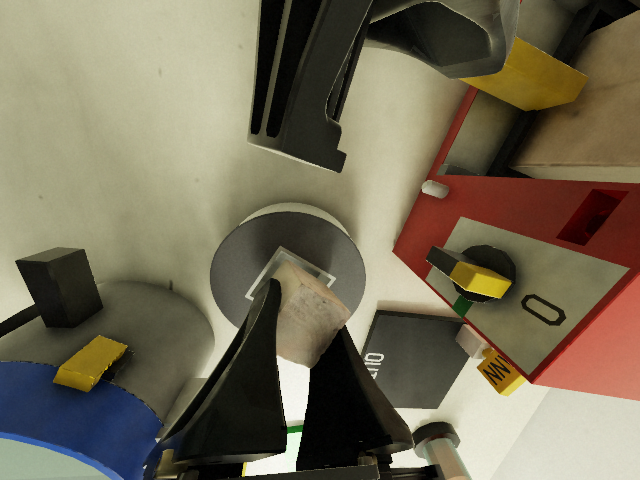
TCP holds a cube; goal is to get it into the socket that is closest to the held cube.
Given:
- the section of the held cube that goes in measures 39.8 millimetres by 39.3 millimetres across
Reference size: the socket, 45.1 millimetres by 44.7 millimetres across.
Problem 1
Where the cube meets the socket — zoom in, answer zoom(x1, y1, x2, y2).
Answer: zoom(190, 200, 370, 380)
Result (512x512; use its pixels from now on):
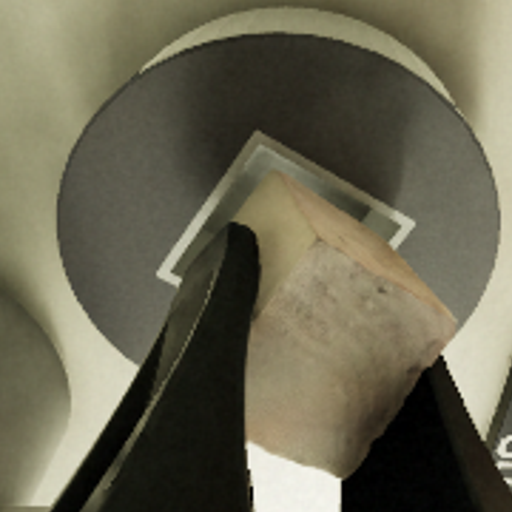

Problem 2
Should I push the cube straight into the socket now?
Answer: No. Swing the cube's tail end 15.3° left and 9.7° away from the camera, pivoting on its leading end. Roll it 6.6° counterclockwise, as seen from its tail end. Then push it straight in.

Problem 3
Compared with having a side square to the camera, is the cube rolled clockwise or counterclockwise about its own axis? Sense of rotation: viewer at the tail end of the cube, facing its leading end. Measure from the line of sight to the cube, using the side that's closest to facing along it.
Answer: Counterclockwise

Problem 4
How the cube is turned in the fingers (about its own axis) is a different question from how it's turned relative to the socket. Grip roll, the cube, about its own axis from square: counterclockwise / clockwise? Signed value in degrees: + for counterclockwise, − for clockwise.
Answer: -6.1

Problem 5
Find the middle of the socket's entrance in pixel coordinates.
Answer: (286, 248)

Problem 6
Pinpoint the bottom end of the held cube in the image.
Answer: (284, 266)

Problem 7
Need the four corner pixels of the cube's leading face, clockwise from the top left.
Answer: (271, 163), (385, 238), (296, 359), (169, 299)

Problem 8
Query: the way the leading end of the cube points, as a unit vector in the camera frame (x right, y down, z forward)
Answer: [-0.36, -0.21, 0.91]

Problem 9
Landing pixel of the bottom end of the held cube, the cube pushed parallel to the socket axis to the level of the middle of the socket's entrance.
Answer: (286, 248)

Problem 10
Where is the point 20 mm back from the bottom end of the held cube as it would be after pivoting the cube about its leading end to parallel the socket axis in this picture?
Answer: (278, 323)
